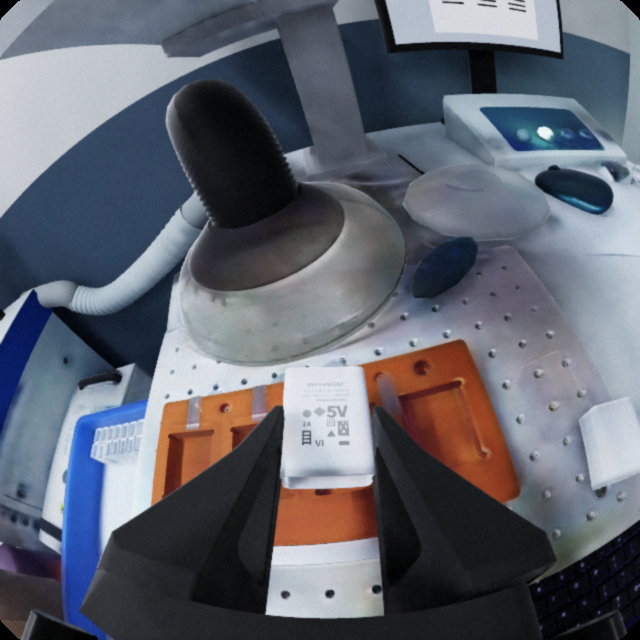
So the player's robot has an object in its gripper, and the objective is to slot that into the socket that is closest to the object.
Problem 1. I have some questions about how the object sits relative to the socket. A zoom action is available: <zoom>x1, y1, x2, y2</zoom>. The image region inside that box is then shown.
<zoom>230, 350, 460, 580</zoom>
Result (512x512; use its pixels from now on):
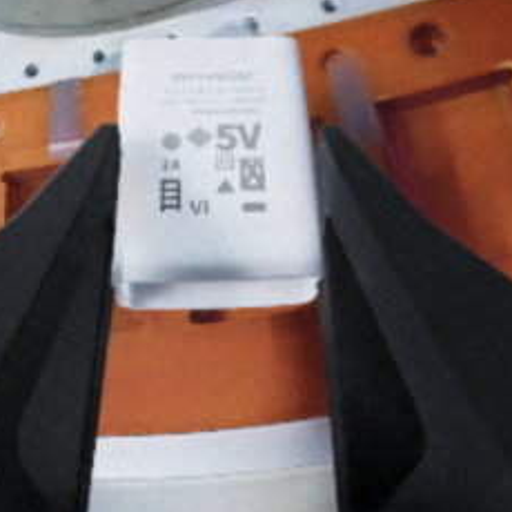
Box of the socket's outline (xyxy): [173, 113, 359, 326]
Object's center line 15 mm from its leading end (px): (214, 165)
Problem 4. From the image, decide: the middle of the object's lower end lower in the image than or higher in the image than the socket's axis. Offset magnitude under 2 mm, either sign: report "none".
Lower
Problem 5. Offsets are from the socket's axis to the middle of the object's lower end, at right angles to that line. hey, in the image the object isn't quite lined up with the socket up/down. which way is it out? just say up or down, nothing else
down
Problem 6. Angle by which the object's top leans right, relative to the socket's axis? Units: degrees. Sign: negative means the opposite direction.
+15
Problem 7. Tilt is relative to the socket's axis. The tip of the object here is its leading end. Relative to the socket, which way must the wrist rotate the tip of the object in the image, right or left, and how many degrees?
Right, 15 degrees
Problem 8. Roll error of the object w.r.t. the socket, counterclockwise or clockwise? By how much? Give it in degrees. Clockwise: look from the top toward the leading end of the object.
4° clockwise
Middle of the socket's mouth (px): (259, 218)
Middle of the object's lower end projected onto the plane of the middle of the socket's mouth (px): (242, 232)
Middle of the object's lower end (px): (212, 195)
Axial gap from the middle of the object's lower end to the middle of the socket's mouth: 30.3 mm
